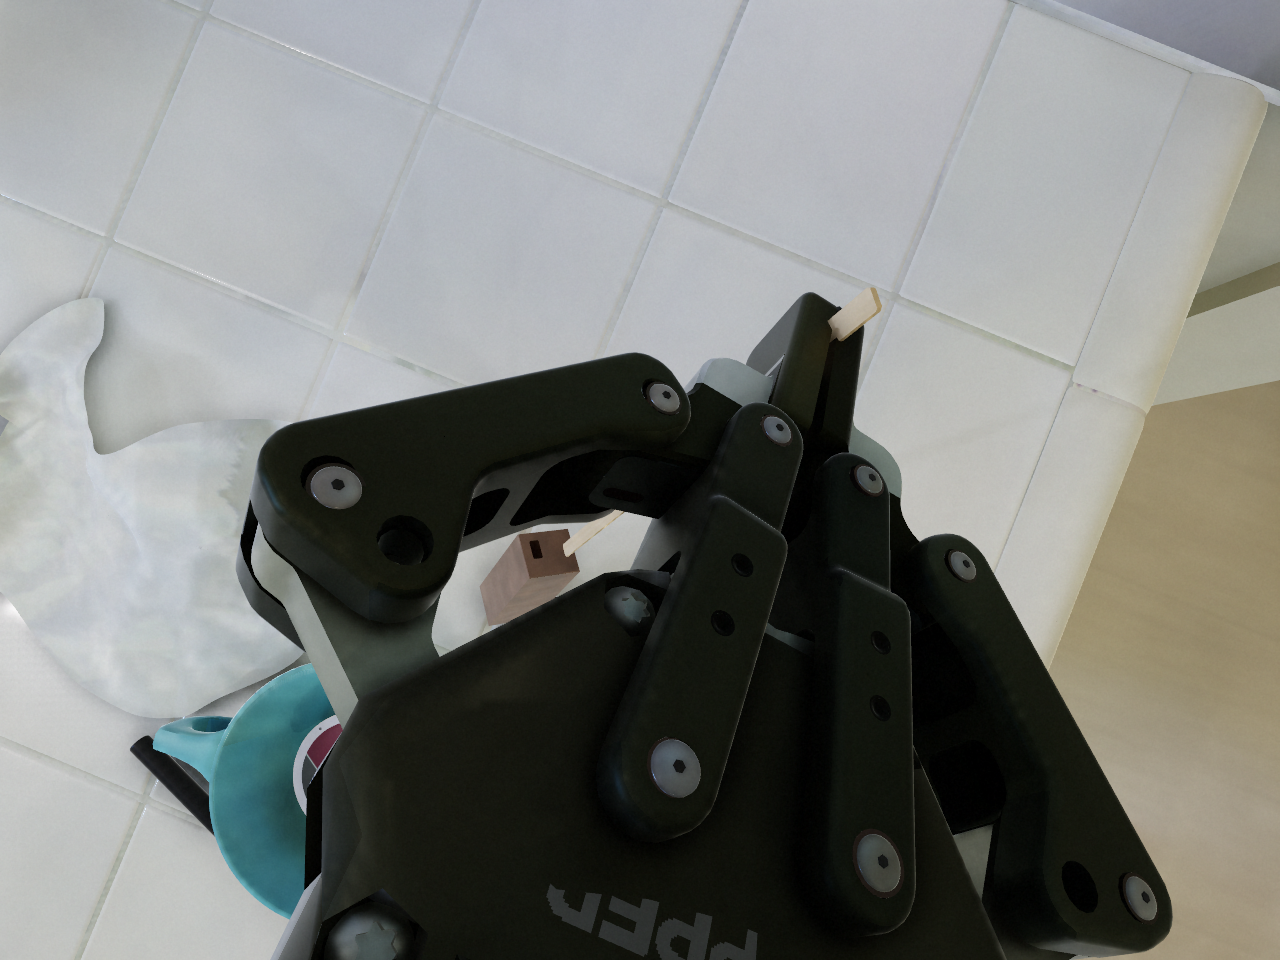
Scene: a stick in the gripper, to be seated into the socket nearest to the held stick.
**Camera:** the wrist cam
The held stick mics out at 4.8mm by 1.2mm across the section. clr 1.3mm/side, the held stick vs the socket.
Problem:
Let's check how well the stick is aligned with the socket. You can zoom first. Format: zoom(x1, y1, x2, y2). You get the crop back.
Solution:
zoom(470, 480, 620, 630)
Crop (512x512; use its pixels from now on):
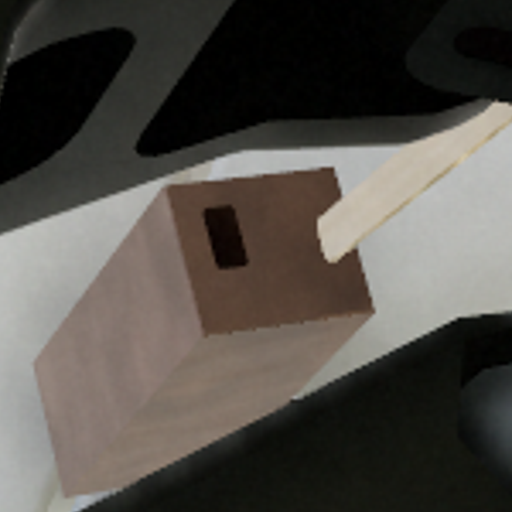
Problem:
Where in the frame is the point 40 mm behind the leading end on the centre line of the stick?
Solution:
(453, 137)
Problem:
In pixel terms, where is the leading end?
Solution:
(326, 240)
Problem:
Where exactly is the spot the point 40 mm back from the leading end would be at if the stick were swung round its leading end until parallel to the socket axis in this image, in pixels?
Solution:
(476, 70)
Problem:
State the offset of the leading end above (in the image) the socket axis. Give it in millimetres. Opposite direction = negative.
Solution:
-7.6
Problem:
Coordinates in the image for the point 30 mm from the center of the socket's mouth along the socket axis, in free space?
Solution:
(320, 120)
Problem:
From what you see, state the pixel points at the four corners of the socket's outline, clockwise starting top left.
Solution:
(201, 208), (233, 204), (249, 265), (217, 270)
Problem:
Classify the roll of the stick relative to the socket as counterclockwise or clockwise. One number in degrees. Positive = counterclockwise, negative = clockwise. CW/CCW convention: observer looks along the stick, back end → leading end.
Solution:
2
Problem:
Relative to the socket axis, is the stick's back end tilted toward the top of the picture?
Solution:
no
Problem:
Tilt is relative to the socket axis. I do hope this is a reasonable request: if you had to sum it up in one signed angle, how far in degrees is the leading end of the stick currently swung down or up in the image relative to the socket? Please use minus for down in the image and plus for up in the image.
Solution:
+10°
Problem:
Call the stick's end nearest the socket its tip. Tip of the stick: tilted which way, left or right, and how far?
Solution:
3° to the right
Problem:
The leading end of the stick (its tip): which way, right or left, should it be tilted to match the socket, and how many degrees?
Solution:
Left, 3°
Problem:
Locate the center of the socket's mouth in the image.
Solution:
(225, 237)
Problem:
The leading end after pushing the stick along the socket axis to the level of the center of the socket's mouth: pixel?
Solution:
(266, 309)
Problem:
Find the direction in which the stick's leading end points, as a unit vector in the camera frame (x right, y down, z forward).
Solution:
[-0.37, 0.31, 0.88]
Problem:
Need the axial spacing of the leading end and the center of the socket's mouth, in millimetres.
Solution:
18.8 mm
